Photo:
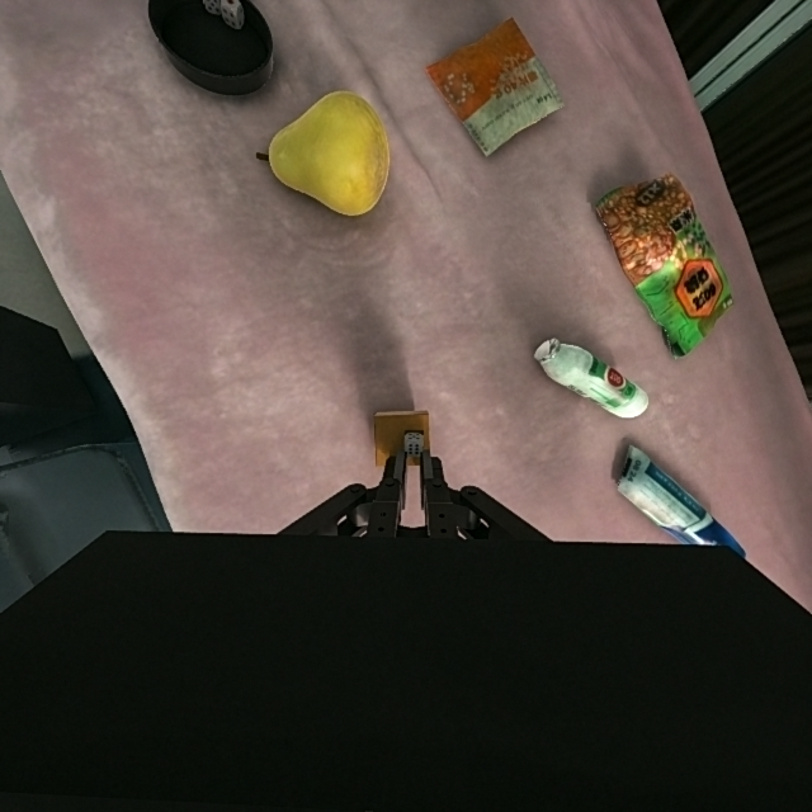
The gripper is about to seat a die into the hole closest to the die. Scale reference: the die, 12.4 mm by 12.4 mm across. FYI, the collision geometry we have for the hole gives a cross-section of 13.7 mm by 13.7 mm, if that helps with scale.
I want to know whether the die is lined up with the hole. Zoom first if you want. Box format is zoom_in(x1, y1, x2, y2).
zoom_in(330, 380, 460, 510)
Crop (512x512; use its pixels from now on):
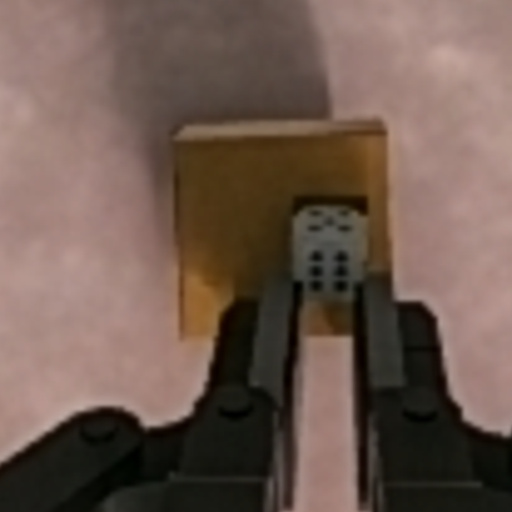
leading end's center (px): (329, 237)
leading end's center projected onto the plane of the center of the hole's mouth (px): (329, 233)
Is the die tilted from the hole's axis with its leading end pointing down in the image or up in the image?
up
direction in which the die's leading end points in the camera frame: [0.04, -0.35, 0.94]
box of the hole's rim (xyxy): [290, 193, 369, 271]
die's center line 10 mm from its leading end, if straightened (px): (330, 249)
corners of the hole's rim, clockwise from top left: (290, 196), (366, 193), (369, 268), (293, 271)
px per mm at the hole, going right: 5.6
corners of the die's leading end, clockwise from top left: (295, 204), (366, 206), (364, 269), (294, 268)
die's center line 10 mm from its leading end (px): (328, 264)
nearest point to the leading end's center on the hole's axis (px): (330, 236)
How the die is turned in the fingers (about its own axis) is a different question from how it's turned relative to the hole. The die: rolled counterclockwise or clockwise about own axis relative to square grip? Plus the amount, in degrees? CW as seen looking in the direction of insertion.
clockwise, 0.5°
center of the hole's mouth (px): (330, 232)
